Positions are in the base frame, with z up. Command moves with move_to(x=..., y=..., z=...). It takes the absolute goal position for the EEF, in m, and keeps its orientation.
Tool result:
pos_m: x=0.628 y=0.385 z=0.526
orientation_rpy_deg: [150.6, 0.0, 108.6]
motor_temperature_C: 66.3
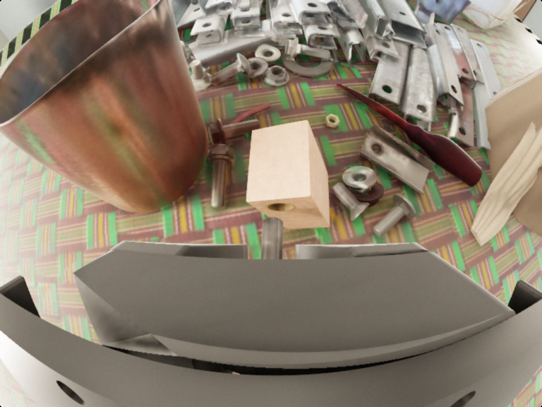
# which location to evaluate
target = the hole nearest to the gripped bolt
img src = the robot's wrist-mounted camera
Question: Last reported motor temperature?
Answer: 66.3 C

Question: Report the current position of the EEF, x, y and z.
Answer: x=0.628 y=0.385 z=0.526
